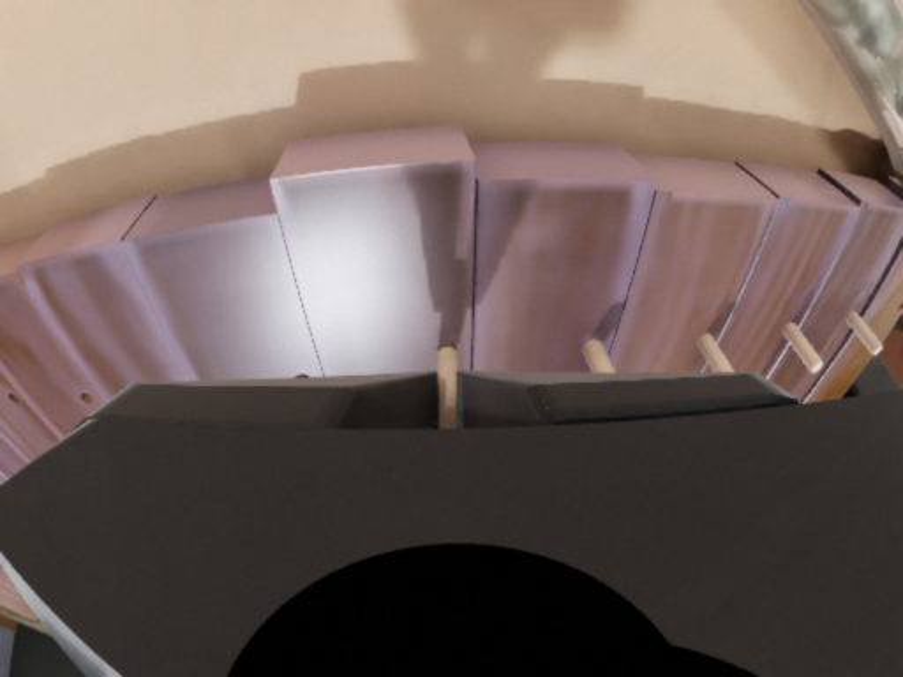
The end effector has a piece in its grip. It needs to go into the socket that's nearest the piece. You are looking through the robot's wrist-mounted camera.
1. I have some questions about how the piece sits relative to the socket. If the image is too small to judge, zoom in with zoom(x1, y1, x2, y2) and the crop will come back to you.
zoom(390, 280, 570, 460)
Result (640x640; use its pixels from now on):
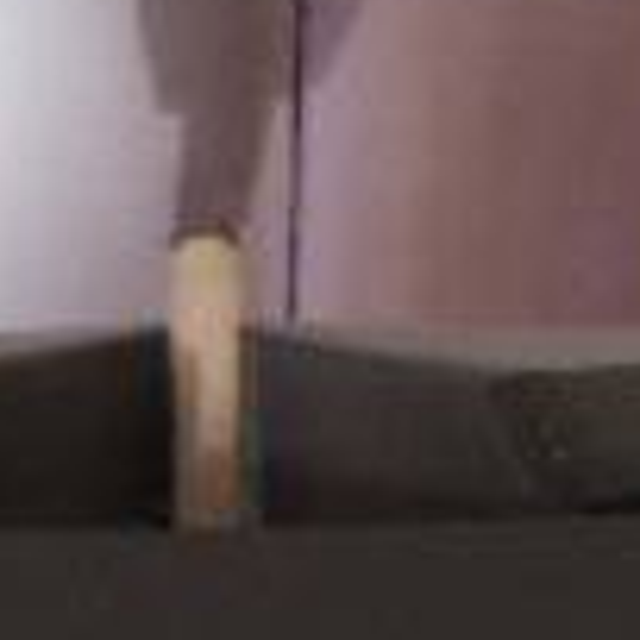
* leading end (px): [203, 261]
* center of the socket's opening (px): [204, 242]
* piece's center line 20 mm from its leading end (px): [206, 482]
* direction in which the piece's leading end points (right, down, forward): [-0.02, -0.66, 0.75]
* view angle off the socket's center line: 46.1°
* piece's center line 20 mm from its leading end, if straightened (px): [239, 490]
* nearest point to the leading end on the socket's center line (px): [208, 266]
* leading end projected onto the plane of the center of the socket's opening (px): [200, 237]

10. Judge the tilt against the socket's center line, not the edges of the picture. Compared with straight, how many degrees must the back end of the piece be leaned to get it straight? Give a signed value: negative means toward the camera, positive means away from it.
+3.4°

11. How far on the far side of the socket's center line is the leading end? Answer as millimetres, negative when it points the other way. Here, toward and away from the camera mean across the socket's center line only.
-0.6

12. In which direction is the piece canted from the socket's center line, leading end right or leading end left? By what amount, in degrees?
right, 5.6°

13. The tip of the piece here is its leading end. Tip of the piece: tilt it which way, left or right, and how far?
5.6° to the left
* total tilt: 6.6°
